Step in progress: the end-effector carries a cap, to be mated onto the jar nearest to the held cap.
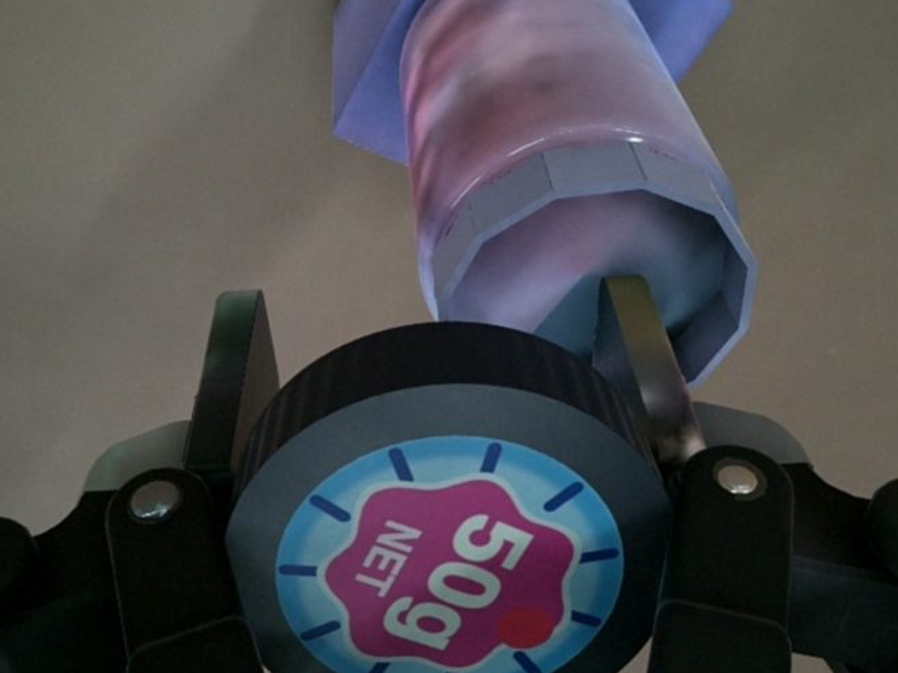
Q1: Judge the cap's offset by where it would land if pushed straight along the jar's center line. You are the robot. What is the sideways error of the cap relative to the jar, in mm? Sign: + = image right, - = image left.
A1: -24.4 mm

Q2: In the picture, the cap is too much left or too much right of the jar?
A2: Too much left

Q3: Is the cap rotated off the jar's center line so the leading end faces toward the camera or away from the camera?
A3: away

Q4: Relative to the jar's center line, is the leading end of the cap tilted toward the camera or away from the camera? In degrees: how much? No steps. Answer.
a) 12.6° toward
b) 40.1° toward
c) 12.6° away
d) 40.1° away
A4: c

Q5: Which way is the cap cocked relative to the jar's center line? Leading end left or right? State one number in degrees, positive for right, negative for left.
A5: -1.1

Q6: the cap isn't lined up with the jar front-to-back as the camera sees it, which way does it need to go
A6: forward, toward the camera

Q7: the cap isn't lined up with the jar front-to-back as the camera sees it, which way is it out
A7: back, away from the camera

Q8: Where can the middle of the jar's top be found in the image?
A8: [594, 316]

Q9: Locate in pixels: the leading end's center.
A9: [444, 501]

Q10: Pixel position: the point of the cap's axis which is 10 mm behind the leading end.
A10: [449, 556]

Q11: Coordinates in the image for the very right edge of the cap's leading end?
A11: [650, 461]

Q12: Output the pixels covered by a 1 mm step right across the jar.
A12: 7.2

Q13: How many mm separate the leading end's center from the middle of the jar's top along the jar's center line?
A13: 26.1 mm

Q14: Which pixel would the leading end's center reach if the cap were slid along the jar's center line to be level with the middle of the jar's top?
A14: [429, 359]

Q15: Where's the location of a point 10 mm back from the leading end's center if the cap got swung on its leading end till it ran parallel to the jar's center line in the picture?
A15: [451, 569]
